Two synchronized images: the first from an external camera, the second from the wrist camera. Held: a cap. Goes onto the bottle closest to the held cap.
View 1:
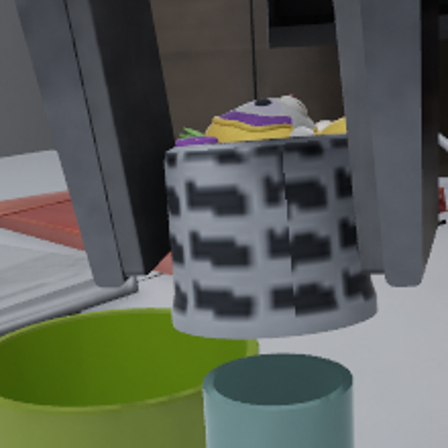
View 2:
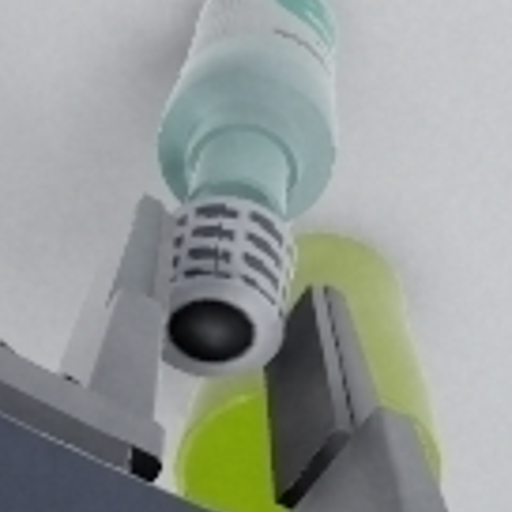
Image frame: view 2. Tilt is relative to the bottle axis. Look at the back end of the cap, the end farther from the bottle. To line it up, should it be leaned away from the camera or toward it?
Toward it
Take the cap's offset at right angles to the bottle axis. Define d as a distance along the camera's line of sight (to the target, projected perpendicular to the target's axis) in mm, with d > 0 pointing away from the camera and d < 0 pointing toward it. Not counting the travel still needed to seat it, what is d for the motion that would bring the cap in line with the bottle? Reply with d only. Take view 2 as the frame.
-3.4
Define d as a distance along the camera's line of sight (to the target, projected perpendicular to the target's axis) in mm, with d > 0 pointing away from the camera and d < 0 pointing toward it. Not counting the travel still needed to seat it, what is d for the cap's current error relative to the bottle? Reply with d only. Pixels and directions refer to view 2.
3.4
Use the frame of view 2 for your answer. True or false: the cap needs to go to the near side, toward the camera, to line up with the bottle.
True
